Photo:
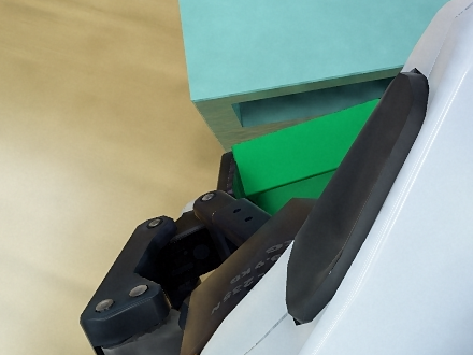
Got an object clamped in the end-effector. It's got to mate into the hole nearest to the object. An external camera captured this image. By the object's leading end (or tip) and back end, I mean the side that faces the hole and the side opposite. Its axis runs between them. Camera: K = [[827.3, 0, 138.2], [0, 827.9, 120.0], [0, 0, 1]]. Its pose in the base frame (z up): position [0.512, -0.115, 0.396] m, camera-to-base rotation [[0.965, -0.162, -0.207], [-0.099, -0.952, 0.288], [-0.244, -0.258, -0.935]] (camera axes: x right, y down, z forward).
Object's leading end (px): (324, 130)
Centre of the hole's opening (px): (324, 102)
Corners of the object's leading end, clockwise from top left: (230, 146), (407, 88), (415, 114), (252, 165)
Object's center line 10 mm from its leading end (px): (332, 155)
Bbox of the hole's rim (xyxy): [230, 72, 418, 127]
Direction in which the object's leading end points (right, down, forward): [-0.20, -0.91, 0.36]
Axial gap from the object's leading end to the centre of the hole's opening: 13.4 mm
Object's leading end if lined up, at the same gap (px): (329, 136)
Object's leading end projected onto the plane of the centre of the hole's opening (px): (318, 95)
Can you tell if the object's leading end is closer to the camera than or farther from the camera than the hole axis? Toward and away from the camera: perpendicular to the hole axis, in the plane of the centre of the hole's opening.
Closer
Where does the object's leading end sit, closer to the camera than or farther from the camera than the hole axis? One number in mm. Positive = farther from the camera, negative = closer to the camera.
-10.3
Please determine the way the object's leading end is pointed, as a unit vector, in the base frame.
[-0.12, 0.99, -0.06]
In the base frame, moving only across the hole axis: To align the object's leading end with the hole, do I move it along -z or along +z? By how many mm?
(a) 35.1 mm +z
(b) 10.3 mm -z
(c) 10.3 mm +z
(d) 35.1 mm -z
b
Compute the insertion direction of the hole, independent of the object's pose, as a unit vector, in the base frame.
[0.00, 1.00, 0.00]
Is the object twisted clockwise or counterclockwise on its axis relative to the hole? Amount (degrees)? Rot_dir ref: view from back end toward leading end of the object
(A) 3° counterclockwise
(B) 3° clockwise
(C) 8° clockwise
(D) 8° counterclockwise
D
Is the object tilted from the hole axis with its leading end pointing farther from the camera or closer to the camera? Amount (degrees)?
Farther, 3°
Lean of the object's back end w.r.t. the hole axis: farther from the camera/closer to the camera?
Closer
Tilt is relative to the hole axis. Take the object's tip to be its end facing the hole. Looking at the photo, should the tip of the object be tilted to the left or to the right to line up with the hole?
To the right.
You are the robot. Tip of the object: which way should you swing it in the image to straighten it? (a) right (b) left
a
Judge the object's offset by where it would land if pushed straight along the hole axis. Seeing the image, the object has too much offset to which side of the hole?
The left
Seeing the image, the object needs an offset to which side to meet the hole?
The right
